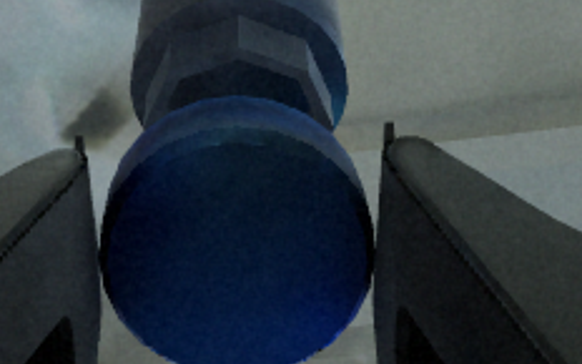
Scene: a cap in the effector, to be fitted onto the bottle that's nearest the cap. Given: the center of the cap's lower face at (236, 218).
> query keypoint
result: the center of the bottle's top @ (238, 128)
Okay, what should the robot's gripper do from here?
Tilt the cap's tail end 15° to the far side, pivoting on its leading end. Then slide it straight on.

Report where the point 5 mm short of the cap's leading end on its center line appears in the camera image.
(236, 240)

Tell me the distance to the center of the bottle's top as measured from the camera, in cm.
13.9 cm

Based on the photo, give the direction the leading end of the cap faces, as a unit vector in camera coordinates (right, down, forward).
[-0.02, -0.33, 0.95]

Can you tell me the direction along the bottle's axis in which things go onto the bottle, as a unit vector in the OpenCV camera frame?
[0.01, -0.56, 0.83]

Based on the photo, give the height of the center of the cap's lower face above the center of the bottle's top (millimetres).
15

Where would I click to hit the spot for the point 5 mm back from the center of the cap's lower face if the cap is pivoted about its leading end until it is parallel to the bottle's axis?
(235, 251)

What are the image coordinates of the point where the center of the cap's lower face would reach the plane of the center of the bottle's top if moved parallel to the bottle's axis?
(237, 128)
